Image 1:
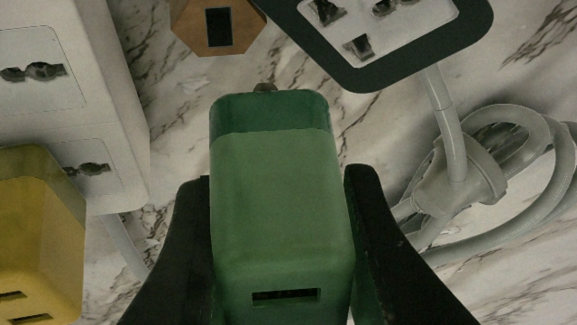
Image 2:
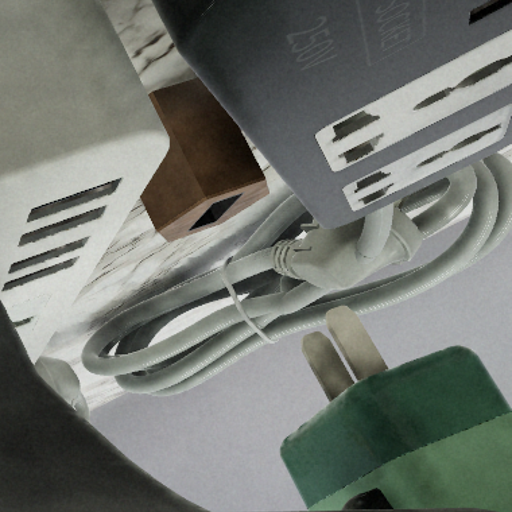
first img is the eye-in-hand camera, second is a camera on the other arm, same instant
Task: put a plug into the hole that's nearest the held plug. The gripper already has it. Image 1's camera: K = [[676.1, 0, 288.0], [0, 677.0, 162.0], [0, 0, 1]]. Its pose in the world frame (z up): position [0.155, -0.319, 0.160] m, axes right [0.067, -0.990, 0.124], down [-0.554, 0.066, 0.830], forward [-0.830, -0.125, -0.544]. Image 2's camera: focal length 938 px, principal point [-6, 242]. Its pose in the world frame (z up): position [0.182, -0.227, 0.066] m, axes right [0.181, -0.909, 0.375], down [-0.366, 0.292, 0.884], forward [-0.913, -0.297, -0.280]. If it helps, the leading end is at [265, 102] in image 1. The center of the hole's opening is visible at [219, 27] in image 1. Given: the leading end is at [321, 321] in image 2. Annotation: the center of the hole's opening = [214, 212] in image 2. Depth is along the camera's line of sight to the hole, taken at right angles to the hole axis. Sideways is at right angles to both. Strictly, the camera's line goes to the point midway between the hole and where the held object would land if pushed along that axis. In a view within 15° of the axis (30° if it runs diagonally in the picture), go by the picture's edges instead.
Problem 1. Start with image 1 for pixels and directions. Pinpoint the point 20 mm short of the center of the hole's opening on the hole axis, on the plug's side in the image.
[224, 82]

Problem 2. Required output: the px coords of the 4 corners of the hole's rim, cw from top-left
[204, 8], [230, 7], [232, 45], [208, 47]

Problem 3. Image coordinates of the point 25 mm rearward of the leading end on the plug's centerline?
[272, 177]

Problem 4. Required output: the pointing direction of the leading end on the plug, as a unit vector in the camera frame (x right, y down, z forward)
[-0.09, -0.75, 0.66]

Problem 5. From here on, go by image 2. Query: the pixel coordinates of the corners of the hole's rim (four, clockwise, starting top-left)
[213, 203], [243, 192], [216, 221], [187, 231]

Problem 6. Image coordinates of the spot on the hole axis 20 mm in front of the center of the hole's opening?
[259, 301]

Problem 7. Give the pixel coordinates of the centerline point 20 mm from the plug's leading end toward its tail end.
[374, 414]

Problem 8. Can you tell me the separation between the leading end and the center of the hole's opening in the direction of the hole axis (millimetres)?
28.1 mm

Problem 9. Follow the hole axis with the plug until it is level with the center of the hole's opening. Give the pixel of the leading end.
[257, 197]

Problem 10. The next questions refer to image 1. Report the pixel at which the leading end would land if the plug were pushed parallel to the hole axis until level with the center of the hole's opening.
[254, 24]

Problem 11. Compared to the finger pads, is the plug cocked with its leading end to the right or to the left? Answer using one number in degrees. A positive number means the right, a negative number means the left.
0

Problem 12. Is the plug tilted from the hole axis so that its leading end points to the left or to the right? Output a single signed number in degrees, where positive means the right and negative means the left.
+2

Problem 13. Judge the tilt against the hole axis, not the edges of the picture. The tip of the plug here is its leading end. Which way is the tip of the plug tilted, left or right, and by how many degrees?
Right, 2 degrees

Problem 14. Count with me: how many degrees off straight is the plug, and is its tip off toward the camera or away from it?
8 degrees, away from the camera.

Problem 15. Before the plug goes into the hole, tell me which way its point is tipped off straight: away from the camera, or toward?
Away

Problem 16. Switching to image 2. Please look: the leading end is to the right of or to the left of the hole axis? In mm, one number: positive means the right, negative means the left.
+8.8

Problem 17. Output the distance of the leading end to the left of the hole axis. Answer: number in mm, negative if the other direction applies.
-8.8
